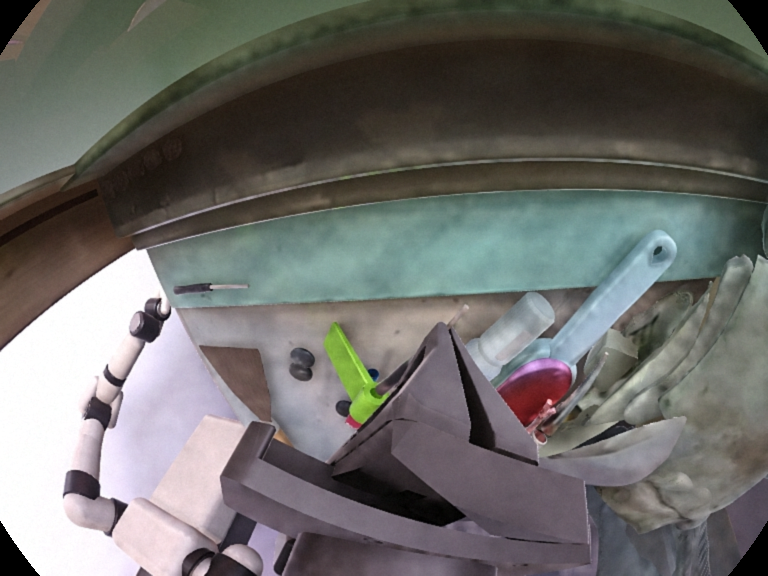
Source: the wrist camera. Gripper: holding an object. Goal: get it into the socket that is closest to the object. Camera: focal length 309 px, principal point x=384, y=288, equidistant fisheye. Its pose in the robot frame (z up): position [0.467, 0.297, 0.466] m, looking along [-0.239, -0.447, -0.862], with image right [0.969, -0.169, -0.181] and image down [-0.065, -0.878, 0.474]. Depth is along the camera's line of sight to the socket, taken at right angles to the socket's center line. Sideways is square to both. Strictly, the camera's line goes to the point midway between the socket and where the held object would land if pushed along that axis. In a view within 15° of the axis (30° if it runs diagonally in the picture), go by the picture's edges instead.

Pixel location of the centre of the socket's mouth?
x=376, y=393

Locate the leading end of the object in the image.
x=380, y=390

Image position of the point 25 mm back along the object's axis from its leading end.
x=405, y=372

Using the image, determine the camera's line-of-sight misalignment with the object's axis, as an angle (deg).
41.5

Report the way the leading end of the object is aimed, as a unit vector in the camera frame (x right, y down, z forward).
[-0.54, 0.61, 0.58]

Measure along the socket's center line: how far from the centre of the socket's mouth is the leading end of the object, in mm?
9.5 mm

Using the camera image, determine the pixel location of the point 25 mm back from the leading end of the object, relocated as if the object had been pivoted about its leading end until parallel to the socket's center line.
x=399, y=364

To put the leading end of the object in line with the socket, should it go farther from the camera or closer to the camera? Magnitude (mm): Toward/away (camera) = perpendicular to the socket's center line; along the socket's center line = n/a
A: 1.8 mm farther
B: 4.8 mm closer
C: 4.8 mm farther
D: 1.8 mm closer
C

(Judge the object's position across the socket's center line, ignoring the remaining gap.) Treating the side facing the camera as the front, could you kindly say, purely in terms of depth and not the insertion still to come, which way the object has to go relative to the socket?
Toward the back

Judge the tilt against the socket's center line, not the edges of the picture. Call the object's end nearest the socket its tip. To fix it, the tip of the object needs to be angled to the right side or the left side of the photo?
It needs to be angled to the right side.

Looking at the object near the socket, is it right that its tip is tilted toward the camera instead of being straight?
No

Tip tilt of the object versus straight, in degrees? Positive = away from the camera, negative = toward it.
+3.4°

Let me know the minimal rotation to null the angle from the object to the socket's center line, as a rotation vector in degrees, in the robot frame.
[-5, 4, 10]

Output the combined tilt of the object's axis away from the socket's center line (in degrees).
12.0
